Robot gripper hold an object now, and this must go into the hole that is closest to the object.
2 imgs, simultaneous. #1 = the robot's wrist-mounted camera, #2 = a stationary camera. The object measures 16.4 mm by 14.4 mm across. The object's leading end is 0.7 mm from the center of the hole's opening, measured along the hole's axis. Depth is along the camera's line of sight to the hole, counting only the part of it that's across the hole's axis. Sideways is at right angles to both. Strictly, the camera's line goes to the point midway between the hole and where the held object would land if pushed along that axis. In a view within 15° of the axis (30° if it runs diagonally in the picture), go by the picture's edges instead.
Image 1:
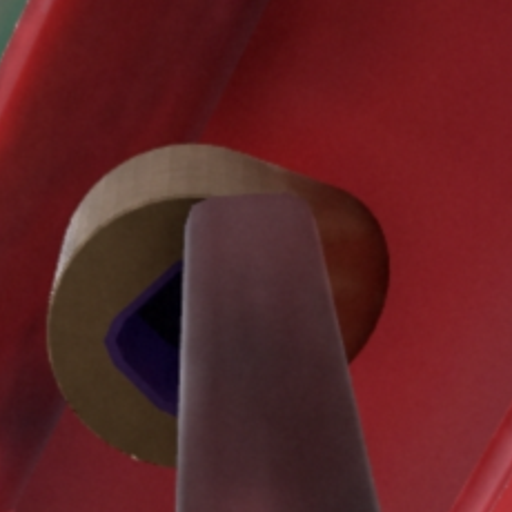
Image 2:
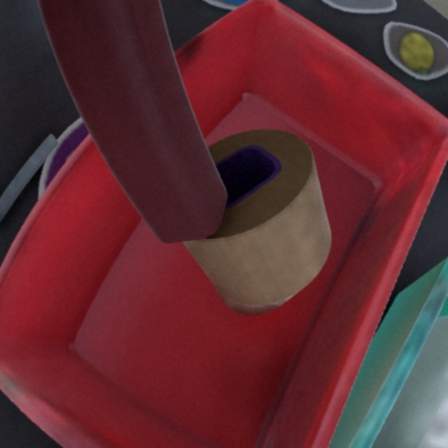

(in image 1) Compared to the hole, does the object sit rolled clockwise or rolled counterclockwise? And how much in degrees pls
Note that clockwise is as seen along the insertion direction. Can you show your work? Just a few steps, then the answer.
Across its leading end, its midline runs from (186, 253) to (315, 246)
Matched to the hole, that would run from (203, 292) to (299, 206)
So it's rolled about 40° clockwise
Final answer: 40 deg clockwise
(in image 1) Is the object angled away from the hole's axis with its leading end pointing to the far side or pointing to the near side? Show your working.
If it were straight, the object would be seen about 17° from end-on
It's seen about 16° from end-on
Its tail end leans 17 - 16 = 1° to the near side, so its leading end points to the far side
Final answer: Far side
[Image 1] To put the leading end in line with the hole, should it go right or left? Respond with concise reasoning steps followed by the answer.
Leading end at (251, 250), hole at (191, 337)
Gap along the axis ≈ 0.7 mm
Pushed straight in, it lands at (250, 248)
Its miss has a component of 62.0 px right
Scale that way ≈ 7.75 px/mm
Offset = 62.0 / 7.75 = 8.0 mm
Final answer: Left
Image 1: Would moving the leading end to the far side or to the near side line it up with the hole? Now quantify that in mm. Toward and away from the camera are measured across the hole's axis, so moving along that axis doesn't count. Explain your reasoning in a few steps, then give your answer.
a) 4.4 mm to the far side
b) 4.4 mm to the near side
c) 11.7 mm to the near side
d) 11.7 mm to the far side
Image 1: leading end at (251, 250), hole at (191, 337)
Image 2: leading end at (192, 214), hole at (236, 175)
Let g be the gap along the axis, d the offset away from image 1's camera, and s the offset to the right in image 1
s ≈ 8.0 mm
In image 1 it looks -11.2 mm out along the axis: 0.34 g + 0.94 d - 0.05 s = -11.2
In image 2 it looks -3.4 mm out along the axis: 0.82 g + 0.51 d + 0.26 s = -3.4
Solving: g = 0.6 mm, d = -11.7 mm
Final answer: d
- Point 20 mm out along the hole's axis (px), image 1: (190, 394)
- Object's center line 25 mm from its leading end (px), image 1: (256, 309)
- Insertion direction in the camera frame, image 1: [0.02, -0.45, 0.89]
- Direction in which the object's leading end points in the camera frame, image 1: [0.02, -0.42, 0.91]
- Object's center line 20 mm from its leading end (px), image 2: (151, 138)
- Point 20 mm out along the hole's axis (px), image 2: (209, 99)
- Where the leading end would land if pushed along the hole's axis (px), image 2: (193, 216)
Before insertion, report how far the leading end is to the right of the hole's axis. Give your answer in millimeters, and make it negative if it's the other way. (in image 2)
-13.0
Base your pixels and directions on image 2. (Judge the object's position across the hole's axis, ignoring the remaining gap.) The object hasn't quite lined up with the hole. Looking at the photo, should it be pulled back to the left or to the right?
It should be pulled back to the right.
